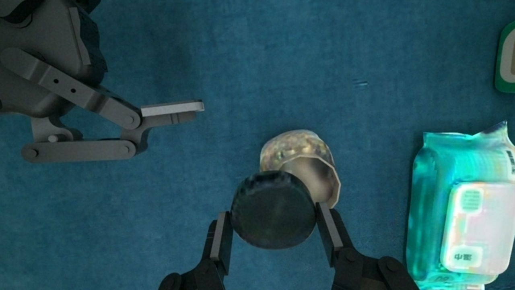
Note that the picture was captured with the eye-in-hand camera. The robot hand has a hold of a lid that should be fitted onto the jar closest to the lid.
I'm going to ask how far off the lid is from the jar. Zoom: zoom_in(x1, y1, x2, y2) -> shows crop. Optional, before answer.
zoom_in(190, 70, 410, 290)
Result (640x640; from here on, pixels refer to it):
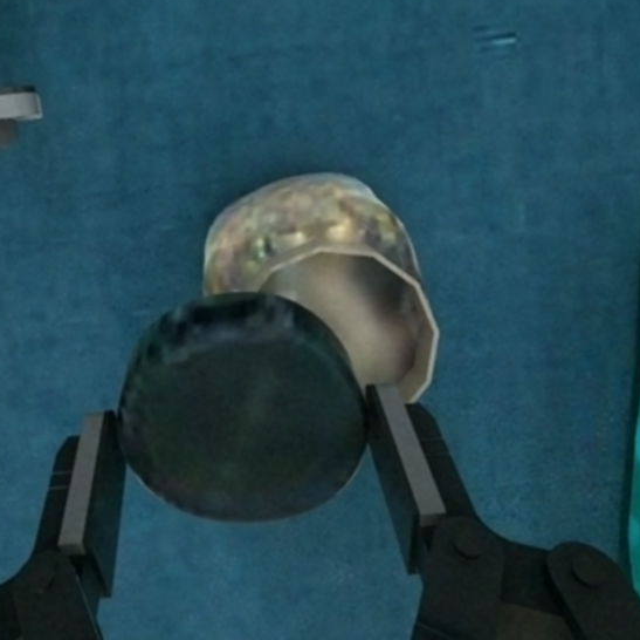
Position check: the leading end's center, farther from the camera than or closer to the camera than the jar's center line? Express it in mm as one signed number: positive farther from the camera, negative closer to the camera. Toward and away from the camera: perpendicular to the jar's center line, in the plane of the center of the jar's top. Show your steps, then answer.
Leading end at (241, 396), jar at (334, 347)
Gap along the axis ≈ 15.5 mm
Pushed straight on, it lands at (239, 372)
Its miss has a component of 2.6 px farther from the camera
Scale that way ≈ 3.17 px/mm
Offset = 2.6 / 3.17 = 0.8 mm
Answer: 0.8
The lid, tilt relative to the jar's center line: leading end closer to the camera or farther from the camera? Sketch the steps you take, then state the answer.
If it were straight, the lid would be seen about 26° from end-on
It's seen about 42° from end-on
Its back end leans 42 - 26 = 16° farther from the camera, so its leading end points closer to the camera
Answer: closer
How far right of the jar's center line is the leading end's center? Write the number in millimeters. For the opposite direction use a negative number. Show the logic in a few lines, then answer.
Leading end at (241, 396), jar at (334, 347)
Gap along the axis ≈ 15.5 mm
Pushed straight on, it lands at (239, 372)
Its miss has a component of 97.6 px left
Scale that way ≈ 3.34 px/mm
Offset = 97.6 / 3.34 = 29.2 mm
Answer: -29.2
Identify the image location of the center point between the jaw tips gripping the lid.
(240, 420)
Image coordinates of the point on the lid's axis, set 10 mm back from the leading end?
(243, 423)
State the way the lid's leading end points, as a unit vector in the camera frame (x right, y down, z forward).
[0.01, -0.42, 0.91]
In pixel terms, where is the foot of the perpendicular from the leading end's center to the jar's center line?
(344, 368)
